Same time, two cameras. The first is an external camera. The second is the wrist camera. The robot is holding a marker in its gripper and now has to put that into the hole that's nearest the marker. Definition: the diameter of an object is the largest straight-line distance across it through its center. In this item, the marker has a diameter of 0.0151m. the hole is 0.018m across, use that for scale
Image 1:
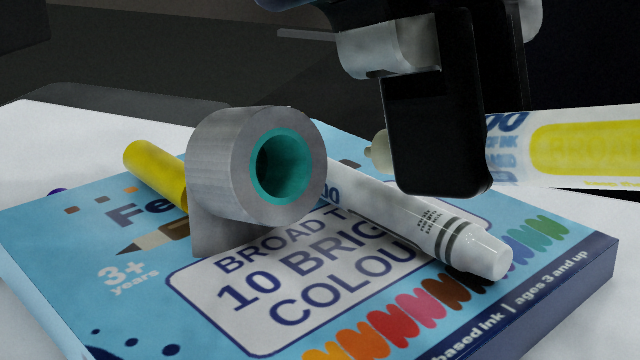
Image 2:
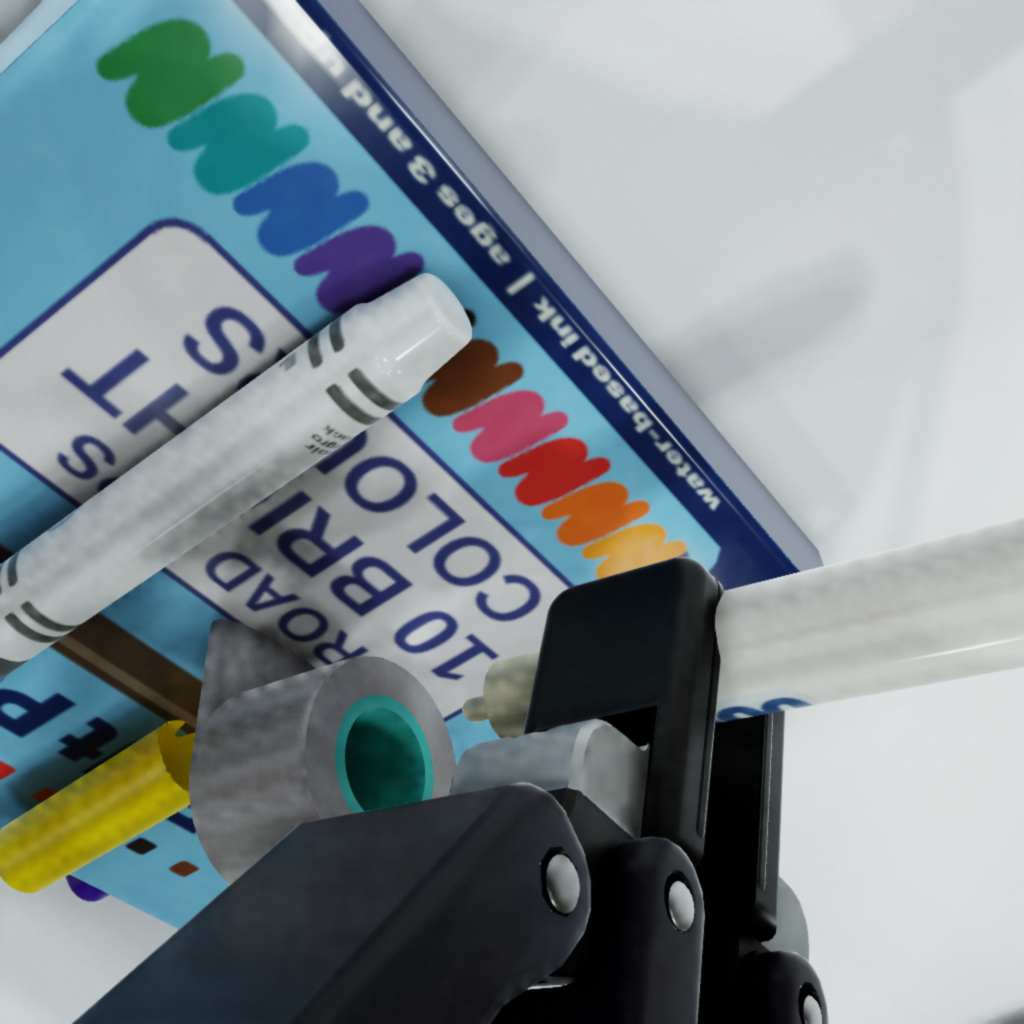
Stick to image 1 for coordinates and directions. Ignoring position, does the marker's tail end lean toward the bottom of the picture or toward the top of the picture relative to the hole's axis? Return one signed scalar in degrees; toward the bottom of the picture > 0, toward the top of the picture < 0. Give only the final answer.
-2
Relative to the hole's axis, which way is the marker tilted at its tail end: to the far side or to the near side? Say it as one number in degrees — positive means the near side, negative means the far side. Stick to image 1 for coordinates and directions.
1
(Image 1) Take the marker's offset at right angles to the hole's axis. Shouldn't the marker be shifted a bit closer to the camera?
Yes
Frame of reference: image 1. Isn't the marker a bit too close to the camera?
No
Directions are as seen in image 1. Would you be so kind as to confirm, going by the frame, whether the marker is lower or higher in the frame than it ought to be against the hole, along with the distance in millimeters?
Higher, 4.9 mm
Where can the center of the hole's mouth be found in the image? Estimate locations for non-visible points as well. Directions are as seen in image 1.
(282, 166)
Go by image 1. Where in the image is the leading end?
(365, 152)
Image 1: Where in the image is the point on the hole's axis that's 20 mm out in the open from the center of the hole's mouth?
(328, 169)
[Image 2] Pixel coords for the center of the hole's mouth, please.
(386, 765)
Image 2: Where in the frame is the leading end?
(465, 711)
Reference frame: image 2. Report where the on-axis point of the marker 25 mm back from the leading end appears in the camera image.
(618, 678)
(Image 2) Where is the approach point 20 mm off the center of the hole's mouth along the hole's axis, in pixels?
(488, 740)
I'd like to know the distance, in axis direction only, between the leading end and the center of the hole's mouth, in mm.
24.2
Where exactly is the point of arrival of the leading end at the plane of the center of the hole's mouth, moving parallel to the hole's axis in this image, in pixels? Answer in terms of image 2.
(338, 745)
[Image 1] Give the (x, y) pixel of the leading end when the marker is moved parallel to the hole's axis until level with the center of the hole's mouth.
(307, 150)
